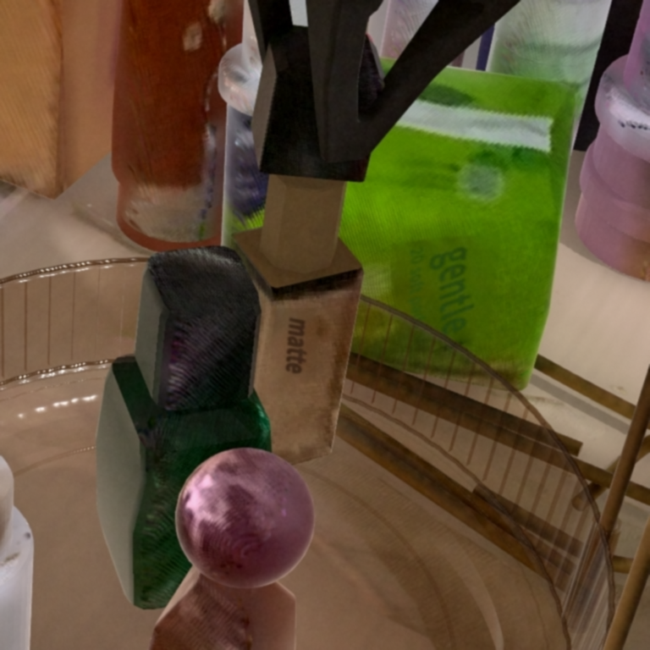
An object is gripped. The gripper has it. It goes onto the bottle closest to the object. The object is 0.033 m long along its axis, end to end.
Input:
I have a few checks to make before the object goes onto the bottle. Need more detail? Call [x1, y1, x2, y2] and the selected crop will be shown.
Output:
[200, 50, 390, 240]
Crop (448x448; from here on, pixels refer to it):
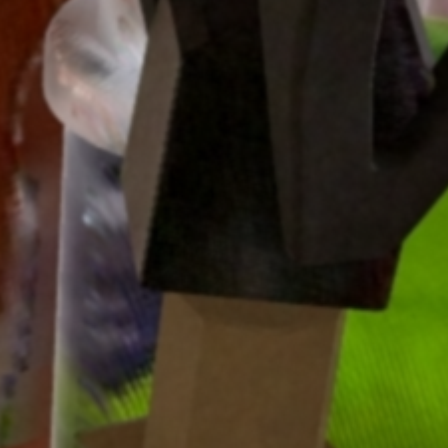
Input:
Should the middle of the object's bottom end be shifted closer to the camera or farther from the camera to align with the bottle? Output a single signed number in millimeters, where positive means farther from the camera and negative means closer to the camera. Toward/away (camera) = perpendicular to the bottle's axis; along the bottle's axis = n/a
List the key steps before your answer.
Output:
Bottom at (252, 239), bottle at (259, 280)
Gap along the axis ≈ 5.3 mm
Pushed straight on, it lands at (247, 274)
Its miss has a component of 3.9 px farther from the camera
Scale that way ≈ 4.58 px/mm
Offset = 3.9 / 4.58 = 0.9 mm
So: -0.9
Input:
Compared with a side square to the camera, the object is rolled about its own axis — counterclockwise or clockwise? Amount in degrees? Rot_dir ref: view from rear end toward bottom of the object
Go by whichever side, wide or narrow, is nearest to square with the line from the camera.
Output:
counterclockwise, 13 deg
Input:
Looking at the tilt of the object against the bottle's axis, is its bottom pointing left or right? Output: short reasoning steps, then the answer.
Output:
Bottom at (252, 239)
10 mm back along its center line: (267, 170)
If it were straight, that would be at (262, 172)
The difference has a component of 4.9 px right
At about 8.2 px/mm, that's 4.9 / 8.2 = 0.6 mm
Its rear end leans asin(0.6 / 10) = 3° that way, so its bottom points left
So: left
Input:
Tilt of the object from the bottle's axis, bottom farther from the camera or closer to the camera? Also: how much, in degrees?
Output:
closer, 3 deg
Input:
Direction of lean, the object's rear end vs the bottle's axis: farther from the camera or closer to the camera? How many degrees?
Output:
farther, 3 deg
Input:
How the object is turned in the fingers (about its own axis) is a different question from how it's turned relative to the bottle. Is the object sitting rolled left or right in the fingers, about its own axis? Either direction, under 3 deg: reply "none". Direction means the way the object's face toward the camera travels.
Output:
left
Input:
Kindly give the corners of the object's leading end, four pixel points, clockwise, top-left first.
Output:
(118, 168), (359, 192), (390, 313), (140, 289)
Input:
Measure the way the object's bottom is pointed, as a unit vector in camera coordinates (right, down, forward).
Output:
[-0.19, 0.78, 0.59]
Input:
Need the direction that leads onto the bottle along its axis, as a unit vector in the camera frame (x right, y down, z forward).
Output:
[-0.13, 0.76, 0.63]
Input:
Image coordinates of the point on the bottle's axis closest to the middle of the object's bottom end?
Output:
(264, 245)
